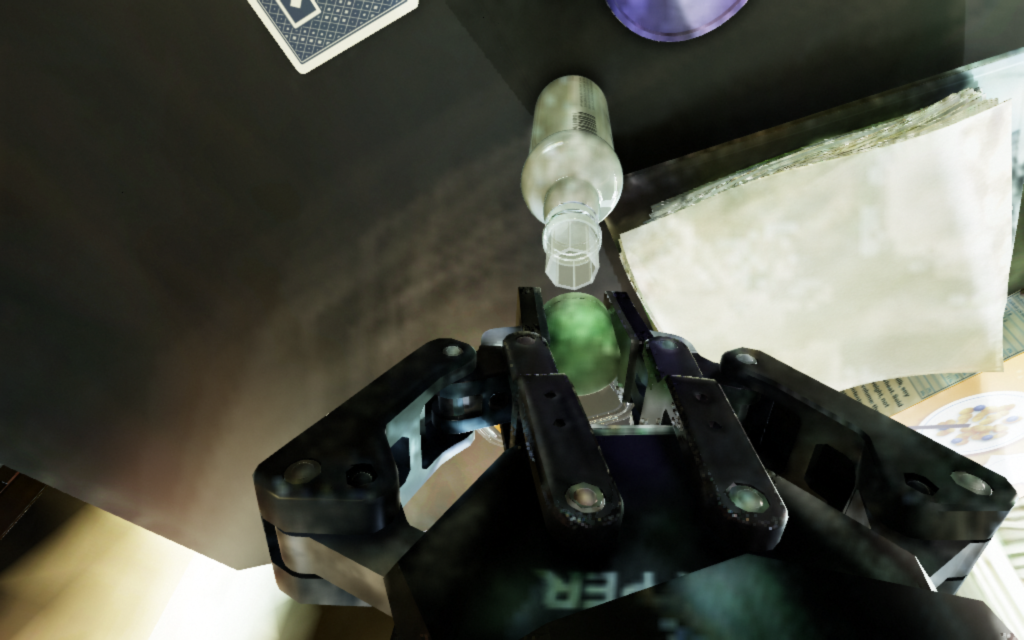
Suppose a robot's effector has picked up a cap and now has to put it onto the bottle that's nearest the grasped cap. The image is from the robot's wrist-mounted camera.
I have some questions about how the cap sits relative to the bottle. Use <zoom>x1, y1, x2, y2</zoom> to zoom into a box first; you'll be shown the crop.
<zoom>480, 200, 680, 400</zoom>
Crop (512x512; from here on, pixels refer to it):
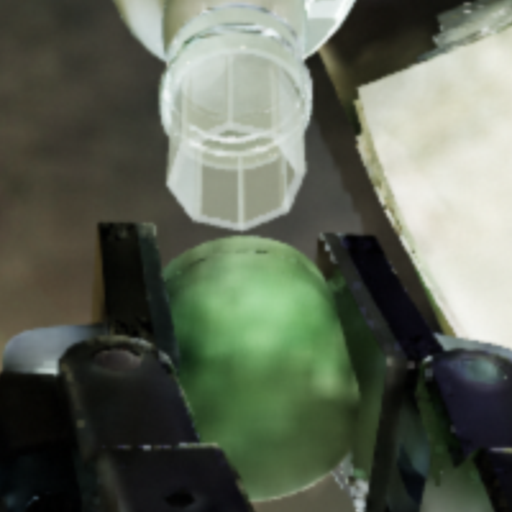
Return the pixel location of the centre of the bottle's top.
(235, 178)
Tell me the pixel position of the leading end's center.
(235, 314)
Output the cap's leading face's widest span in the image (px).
191
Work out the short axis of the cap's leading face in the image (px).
149
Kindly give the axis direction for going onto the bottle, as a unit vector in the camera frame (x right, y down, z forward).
[0.08, -0.68, 0.72]
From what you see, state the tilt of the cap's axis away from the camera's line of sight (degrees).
38
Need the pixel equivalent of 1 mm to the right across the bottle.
6.7
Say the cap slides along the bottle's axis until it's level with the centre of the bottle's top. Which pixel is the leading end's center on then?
(234, 169)
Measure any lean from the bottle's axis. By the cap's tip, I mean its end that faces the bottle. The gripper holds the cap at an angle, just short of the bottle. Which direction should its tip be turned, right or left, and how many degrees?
Right, 6 degrees
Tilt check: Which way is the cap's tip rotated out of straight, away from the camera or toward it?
The tip is rotated 6° away from the camera.
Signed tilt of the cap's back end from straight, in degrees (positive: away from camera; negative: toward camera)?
-6°
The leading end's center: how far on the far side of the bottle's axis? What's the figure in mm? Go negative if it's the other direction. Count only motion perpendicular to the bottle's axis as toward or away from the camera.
-1.6
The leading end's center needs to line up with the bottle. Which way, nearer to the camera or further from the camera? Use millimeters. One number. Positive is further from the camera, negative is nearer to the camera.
1.6
